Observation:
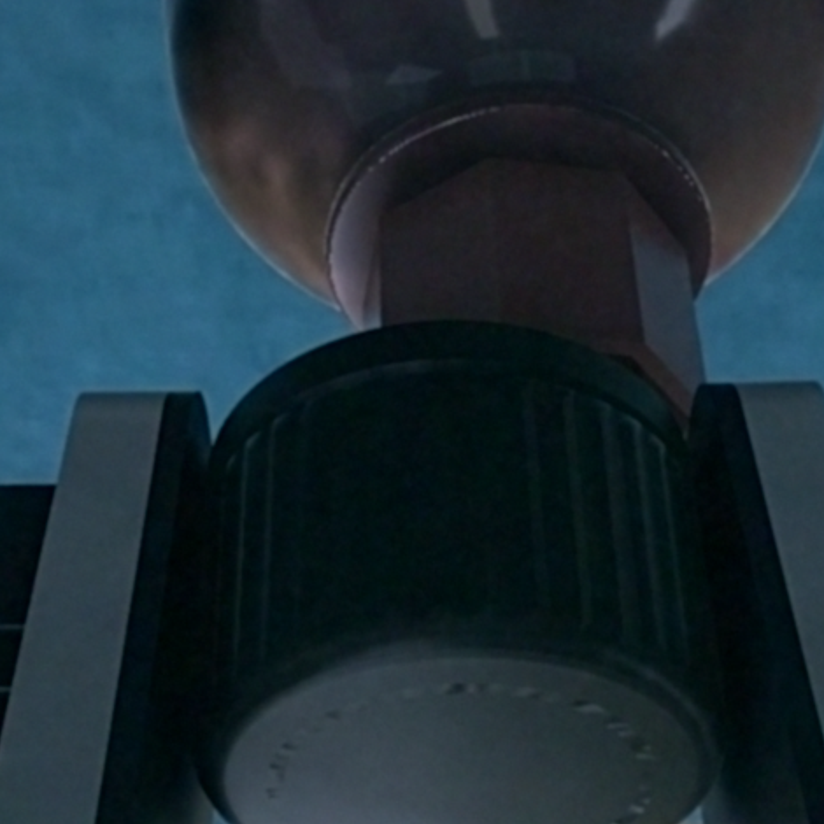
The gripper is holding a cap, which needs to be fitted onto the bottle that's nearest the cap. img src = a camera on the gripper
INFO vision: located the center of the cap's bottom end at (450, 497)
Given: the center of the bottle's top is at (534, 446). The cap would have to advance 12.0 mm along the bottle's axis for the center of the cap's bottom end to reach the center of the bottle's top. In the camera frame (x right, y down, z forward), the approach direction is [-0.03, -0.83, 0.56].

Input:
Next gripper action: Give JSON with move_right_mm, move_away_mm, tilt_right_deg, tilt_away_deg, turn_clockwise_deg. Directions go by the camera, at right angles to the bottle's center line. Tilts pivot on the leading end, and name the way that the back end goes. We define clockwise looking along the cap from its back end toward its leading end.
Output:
{"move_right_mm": 5.7, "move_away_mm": 11.1, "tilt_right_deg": -1, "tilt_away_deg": 3, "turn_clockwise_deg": 0}
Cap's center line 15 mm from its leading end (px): (459, 710)
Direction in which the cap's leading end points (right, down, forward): [-0.04, -0.80, 0.59]
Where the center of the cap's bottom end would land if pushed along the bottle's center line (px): (446, 347)
